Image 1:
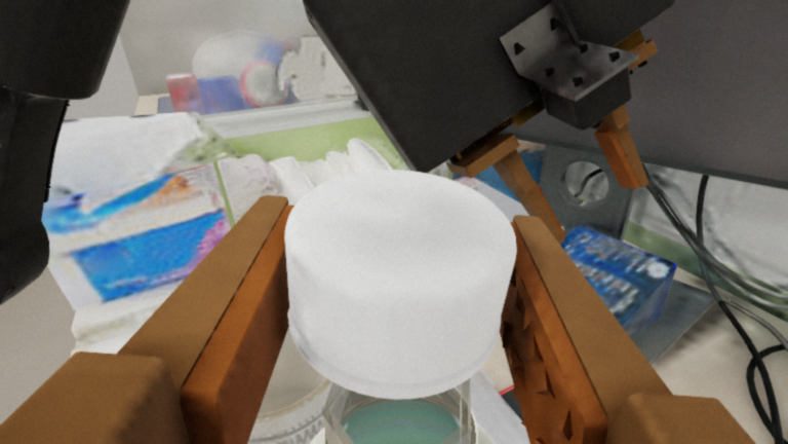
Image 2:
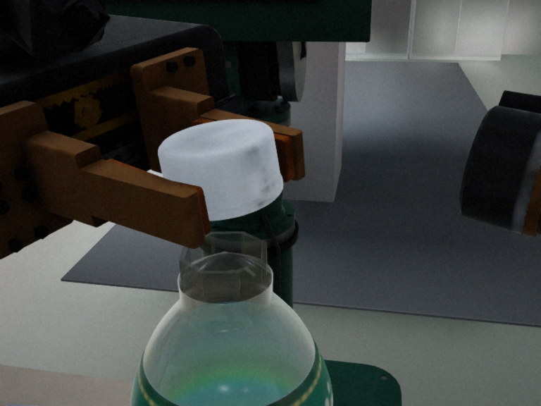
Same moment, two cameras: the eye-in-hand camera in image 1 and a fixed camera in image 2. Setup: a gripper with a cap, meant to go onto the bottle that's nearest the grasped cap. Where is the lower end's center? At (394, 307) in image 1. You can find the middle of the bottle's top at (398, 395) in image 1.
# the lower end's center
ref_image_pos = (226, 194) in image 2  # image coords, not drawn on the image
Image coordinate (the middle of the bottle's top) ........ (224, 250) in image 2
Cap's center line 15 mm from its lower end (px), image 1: (401, 223)
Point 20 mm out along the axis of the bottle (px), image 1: (395, 299)
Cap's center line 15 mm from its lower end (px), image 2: (215, 140)
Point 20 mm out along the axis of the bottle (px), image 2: (220, 183)
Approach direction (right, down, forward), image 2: [0.02, 0.91, 0.41]
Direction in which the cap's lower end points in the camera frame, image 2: [0.14, 0.89, 0.43]
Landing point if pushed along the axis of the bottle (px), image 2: (229, 252)
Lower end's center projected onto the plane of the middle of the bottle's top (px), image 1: (397, 387)
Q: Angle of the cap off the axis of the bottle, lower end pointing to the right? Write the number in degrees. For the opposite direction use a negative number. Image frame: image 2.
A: 7.2
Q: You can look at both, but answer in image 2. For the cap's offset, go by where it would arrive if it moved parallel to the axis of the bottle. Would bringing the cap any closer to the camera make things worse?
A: Yes
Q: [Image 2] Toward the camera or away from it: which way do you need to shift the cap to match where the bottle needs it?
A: Away
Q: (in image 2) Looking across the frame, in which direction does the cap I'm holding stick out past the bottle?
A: To the right.
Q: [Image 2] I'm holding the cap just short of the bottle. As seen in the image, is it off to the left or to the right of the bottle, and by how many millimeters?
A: To the right, 1 mm
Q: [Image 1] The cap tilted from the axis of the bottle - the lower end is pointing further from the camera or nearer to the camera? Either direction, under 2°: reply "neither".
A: Further
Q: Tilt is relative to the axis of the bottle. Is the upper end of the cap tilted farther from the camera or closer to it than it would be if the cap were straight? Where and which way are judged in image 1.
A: closer
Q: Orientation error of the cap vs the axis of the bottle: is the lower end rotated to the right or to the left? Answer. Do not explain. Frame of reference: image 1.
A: Left
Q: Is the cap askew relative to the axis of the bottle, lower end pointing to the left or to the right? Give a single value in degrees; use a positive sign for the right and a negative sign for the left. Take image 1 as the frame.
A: -5.3
